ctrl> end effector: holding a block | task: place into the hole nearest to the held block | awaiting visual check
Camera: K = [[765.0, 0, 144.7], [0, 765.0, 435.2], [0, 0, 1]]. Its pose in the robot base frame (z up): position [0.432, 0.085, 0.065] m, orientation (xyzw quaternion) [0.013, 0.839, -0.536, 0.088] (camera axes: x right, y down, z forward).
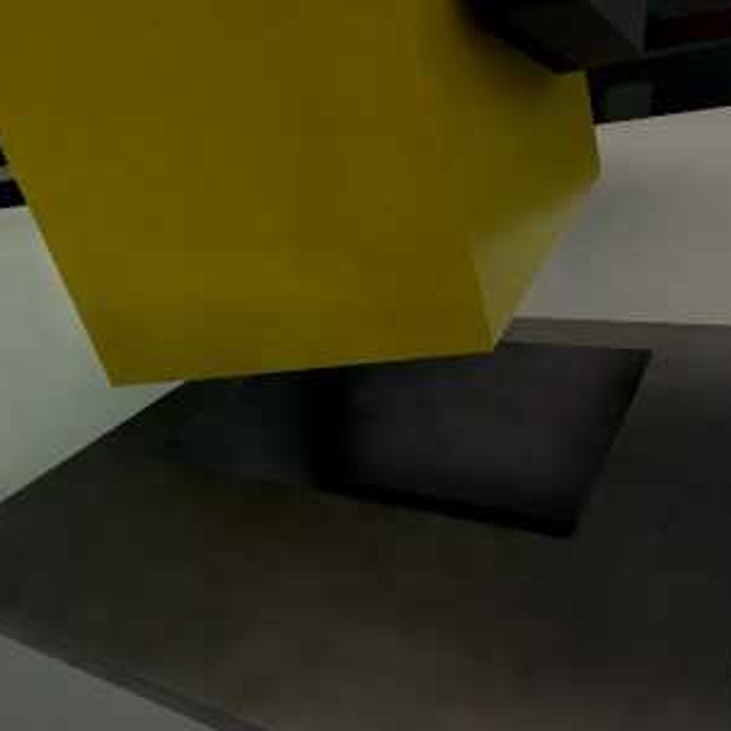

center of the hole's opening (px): [403, 402]

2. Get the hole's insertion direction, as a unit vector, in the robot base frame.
[0.00, 0.00, -1.00]

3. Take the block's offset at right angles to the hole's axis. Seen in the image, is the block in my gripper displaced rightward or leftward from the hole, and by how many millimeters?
Leftward, 4.7 mm

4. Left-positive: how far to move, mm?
-4.7 mm

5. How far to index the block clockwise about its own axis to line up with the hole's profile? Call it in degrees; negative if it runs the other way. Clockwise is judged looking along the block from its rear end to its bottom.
0

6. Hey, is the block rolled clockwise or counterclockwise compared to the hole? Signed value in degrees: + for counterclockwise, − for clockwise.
0

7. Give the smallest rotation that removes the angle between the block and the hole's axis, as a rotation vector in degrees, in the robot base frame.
[1, -13, 0]
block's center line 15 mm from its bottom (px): [310, 143]

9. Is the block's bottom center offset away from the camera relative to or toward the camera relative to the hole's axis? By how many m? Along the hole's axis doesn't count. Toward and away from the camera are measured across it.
0.0026 m away
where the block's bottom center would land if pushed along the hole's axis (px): [359, 395]

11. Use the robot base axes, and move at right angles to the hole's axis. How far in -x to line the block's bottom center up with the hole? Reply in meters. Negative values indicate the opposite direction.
0.0041
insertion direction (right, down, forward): [0.16, 0.90, 0.41]
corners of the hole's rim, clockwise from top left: [142, 456], [316, 330], [654, 350], [570, 539]

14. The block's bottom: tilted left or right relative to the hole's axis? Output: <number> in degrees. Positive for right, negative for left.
13
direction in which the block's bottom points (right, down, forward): [0.39, 0.84, 0.38]
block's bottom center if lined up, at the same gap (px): [400, 284]

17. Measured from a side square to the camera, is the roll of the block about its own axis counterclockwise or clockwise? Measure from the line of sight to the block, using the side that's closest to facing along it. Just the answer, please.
clockwise
